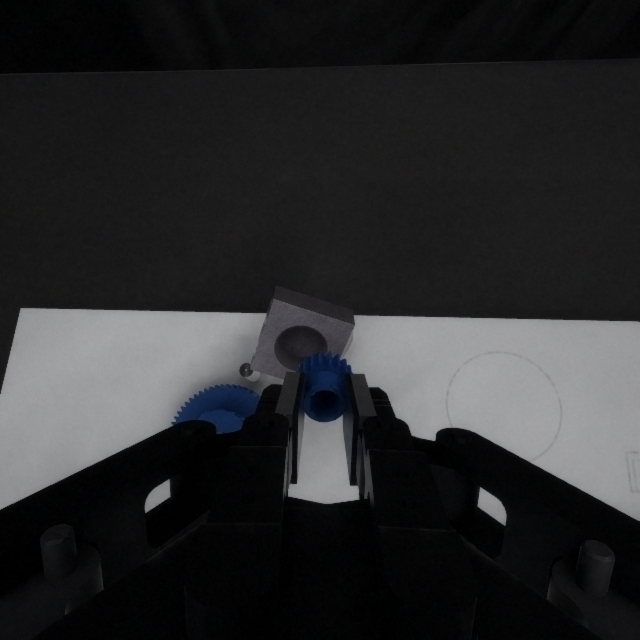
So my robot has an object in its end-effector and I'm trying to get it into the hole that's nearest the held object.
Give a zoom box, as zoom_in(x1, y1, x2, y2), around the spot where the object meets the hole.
zoom_in(230, 260, 420, 450)
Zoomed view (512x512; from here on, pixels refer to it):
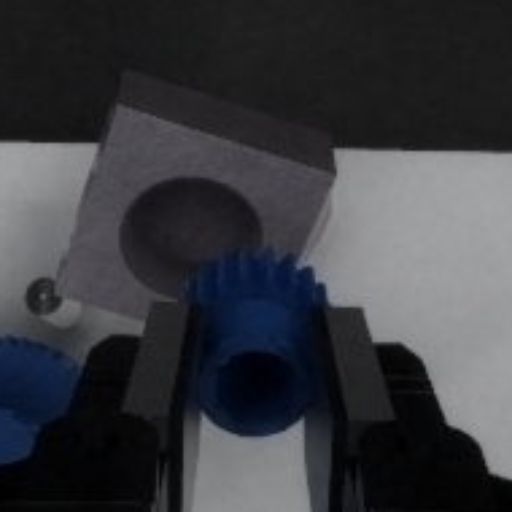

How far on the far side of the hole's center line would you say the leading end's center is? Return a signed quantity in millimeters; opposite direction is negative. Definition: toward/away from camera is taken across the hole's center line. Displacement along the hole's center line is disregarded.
-0.6

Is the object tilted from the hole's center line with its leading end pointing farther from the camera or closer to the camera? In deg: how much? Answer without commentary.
6° farther

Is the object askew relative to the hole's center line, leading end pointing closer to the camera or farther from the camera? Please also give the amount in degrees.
6° farther
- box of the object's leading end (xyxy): [178, 244, 331, 380]
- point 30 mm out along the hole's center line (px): (183, 349)
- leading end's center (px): (255, 314)
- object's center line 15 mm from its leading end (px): (255, 367)
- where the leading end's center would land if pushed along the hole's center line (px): (253, 239)
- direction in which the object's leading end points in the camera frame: [0.01, -0.35, 0.94]
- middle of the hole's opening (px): (191, 240)
